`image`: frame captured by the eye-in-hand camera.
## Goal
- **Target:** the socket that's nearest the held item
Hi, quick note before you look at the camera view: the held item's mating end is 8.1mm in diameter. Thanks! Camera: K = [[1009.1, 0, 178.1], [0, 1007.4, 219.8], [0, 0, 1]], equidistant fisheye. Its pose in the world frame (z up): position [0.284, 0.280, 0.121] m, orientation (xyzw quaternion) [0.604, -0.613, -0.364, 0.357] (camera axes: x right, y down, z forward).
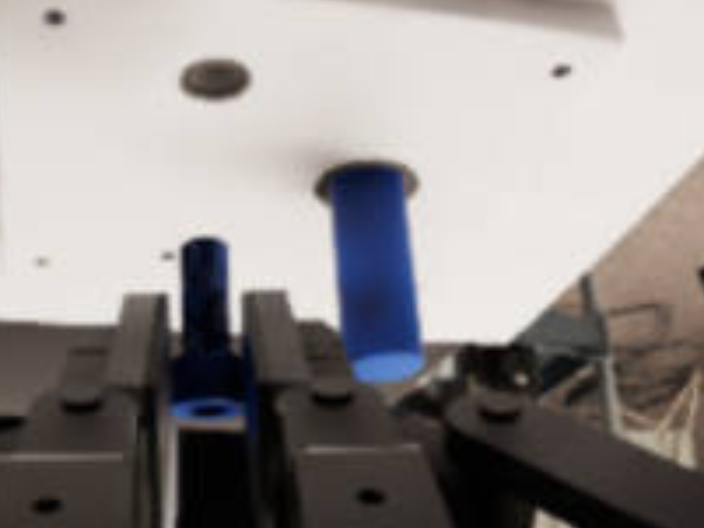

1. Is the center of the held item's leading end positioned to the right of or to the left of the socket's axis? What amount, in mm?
Left, 2.5 mm
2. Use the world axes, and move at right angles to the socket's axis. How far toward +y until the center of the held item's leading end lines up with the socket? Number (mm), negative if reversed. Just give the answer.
-2.3
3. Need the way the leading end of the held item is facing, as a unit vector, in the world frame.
[0.04, 0.02, -1.00]
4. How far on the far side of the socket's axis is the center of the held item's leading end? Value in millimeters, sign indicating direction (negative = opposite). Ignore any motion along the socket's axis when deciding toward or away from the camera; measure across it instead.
6.1
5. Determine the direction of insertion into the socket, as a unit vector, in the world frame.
[0.00, 0.00, -1.00]
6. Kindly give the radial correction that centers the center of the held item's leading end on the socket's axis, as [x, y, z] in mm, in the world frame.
[6.2, -2.3, 0.0]
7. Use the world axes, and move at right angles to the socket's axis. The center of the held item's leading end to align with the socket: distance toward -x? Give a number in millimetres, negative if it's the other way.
-6.2
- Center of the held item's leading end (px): (204, 245)
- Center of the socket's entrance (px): (215, 80)
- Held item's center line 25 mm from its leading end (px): (207, 390)
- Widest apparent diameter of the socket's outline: 50 px
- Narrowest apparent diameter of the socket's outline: 30 px
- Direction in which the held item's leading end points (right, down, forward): [-0.01, -0.90, 0.44]
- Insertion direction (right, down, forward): [0.00, -0.88, 0.48]
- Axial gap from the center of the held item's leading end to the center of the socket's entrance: 29.5 mm
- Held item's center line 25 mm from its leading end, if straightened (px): (205, 388)
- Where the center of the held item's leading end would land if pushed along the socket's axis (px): (202, 101)
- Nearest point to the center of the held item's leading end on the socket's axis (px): (218, 228)
